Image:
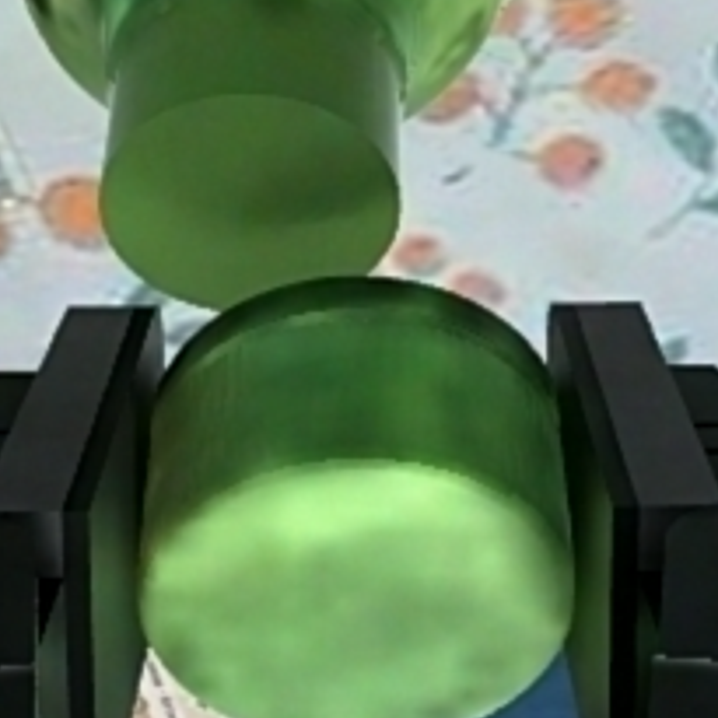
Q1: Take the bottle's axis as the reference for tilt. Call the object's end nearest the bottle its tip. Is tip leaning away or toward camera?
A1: away
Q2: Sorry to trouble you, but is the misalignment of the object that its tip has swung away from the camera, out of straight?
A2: Yes
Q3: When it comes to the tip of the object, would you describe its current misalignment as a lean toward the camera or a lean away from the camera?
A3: Away
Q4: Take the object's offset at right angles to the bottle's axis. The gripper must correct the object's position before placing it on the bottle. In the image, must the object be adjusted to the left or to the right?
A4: To the left
